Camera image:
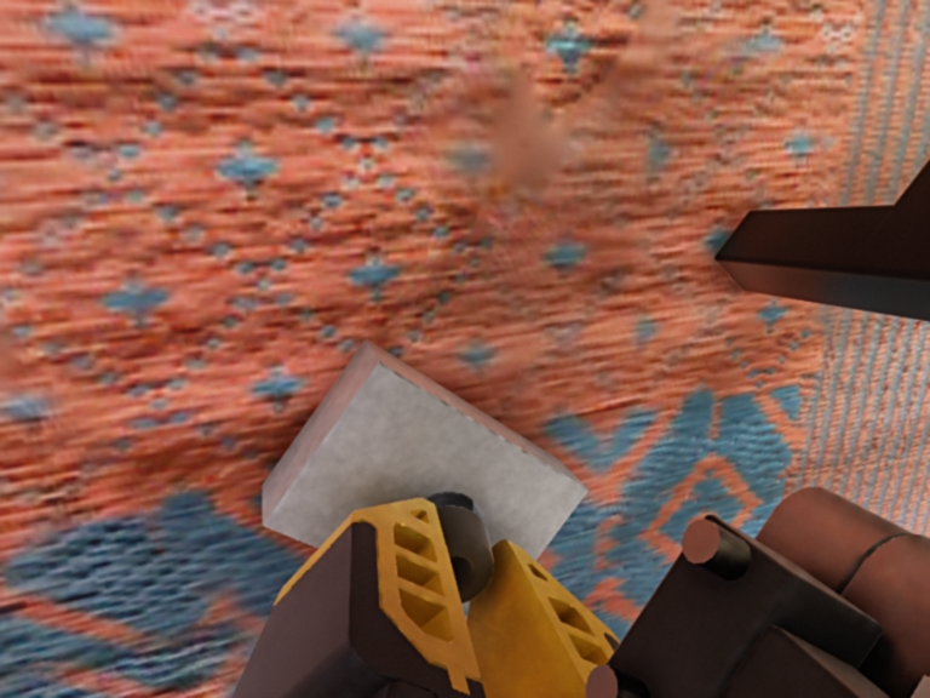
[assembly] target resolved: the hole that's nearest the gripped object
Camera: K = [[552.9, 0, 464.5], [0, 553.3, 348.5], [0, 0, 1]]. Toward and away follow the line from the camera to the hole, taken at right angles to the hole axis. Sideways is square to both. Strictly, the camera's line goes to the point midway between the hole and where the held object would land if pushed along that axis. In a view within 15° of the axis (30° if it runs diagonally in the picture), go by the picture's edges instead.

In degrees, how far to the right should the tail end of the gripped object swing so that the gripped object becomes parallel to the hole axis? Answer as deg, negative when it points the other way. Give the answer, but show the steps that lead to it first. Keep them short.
Leading end at [443, 539]
10 mm back along its center line: [450, 565]
If it were straight, that would be at [454, 562]
The difference has a component of 5.4 px to the left
At about 3.76 px/mm, that's 5.4 / 3.76 = 1.4 mm
Its tail end leans asin(1.4 / 10) = 8° that way, so its leading end points to the right
So: 8
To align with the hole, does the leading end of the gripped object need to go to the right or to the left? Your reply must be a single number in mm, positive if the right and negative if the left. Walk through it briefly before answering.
Leading end at [443, 539], hole at [441, 531]
Gap along the axis ≈ 3.8 mm
Pushed straight in, it lands at [439, 532]
Its miss has a component of 1.2 px to the left
Scale that way ≈ 3.47 px/mm
Offset = 1.2 / 3.47 = 0.3 mm
So: 0.3
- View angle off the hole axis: 40°
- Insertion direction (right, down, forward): [-0.33, -0.30, 0.90]
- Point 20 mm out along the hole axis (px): [463, 577]
